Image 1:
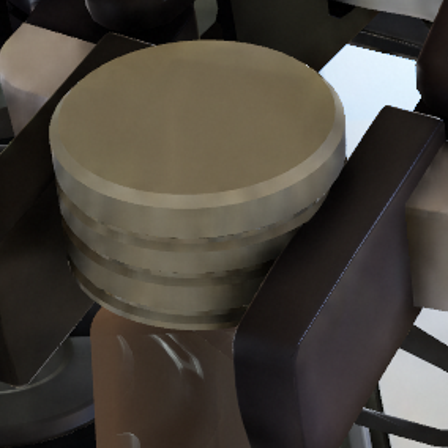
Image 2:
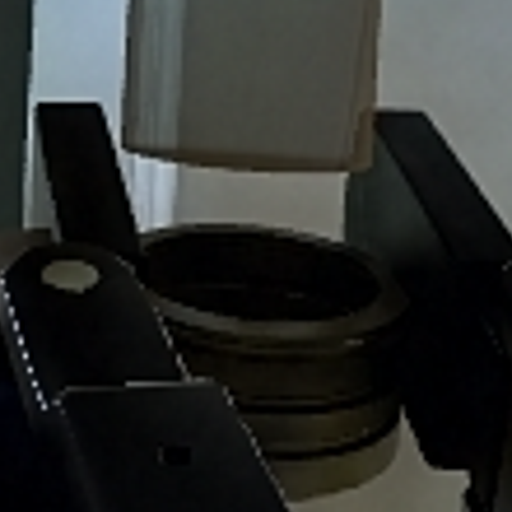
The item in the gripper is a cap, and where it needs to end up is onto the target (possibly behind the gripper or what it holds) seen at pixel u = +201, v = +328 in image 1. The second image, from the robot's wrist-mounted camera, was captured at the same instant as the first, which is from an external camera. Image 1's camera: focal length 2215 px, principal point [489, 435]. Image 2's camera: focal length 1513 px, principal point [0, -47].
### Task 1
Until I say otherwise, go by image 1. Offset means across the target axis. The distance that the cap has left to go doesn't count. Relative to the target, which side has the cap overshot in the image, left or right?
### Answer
Right

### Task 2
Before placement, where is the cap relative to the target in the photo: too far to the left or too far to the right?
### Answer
It's too far to the right.

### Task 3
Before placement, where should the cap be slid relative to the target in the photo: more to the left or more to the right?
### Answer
It should be slid more to the left.

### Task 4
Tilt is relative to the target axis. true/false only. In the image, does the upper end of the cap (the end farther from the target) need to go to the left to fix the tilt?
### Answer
false

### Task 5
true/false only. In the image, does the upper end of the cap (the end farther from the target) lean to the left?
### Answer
true

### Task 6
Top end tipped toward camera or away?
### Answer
toward

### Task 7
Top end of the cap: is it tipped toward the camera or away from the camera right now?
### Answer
toward

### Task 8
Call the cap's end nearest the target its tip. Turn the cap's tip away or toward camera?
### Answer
toward

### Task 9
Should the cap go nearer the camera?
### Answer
No

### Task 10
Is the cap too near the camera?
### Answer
Yes
